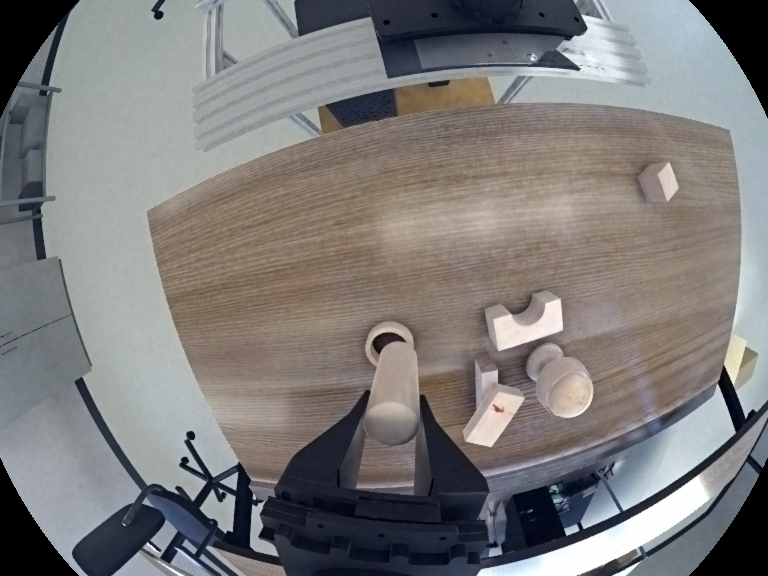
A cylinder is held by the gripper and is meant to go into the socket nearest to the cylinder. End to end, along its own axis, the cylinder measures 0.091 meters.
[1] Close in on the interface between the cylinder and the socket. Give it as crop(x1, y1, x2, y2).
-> crop(310, 300, 460, 450)
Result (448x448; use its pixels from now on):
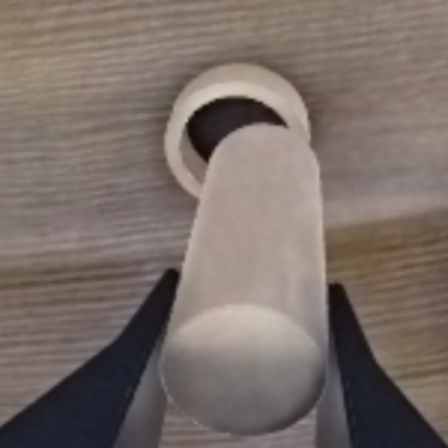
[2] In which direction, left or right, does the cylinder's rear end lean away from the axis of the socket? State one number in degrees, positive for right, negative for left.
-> 0
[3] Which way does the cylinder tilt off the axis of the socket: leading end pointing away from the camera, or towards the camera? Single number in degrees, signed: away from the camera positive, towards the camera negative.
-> +5
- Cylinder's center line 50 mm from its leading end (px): (255, 265)
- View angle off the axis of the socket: 26°
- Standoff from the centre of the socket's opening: 15 mm
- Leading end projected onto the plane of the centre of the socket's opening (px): (266, 150)
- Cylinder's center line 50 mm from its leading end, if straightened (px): (252, 280)
